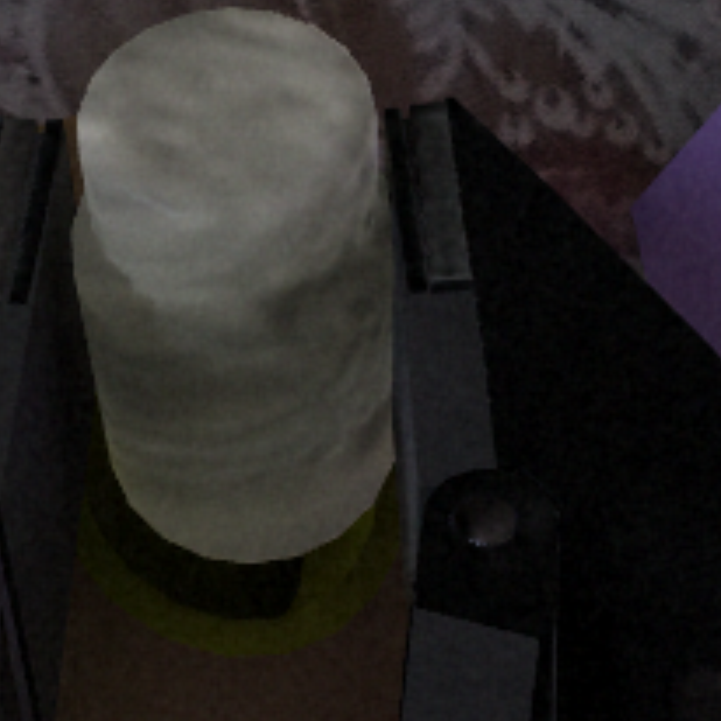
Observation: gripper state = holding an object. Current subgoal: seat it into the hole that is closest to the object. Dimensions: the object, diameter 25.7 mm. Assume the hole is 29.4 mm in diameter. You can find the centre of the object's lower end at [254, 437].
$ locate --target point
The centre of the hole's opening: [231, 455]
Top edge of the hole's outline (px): [235, 309]
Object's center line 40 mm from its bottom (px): [228, 137]
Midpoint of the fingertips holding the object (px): [234, 258]
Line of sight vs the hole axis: 30.0 deg
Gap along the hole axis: 5.2 mm
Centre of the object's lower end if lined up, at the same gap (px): [251, 433]
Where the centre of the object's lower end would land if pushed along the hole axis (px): [234, 458]
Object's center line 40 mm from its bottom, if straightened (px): [450, 223]

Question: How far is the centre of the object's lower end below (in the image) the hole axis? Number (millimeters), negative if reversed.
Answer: 0.3

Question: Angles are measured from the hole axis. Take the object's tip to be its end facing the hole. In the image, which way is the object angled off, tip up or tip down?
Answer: Tip down
